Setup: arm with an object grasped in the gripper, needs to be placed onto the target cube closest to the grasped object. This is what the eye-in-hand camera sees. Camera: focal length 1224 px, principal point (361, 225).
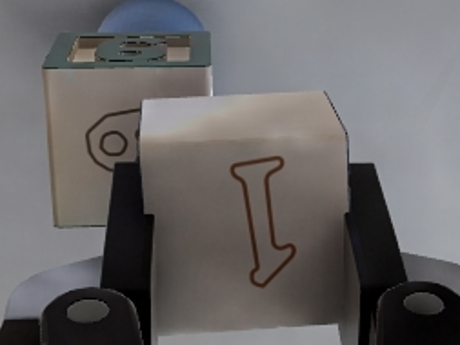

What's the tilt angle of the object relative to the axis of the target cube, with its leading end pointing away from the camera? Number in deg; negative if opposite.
1
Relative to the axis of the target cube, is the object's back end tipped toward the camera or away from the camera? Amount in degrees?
1 deg toward
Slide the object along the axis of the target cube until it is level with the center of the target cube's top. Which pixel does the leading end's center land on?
(236, 153)
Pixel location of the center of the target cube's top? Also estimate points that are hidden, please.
(130, 148)
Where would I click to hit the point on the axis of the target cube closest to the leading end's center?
(125, 175)
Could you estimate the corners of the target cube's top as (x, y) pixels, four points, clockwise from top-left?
(40, 66), (211, 64), (215, 225), (52, 229)
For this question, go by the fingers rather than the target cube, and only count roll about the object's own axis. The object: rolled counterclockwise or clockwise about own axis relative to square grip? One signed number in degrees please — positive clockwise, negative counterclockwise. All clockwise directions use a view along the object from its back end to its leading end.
-3
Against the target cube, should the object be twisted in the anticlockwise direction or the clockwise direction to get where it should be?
clockwise
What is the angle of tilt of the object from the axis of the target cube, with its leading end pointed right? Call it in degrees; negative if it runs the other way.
0
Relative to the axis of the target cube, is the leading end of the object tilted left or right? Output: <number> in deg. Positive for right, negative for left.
0
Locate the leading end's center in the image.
(238, 180)
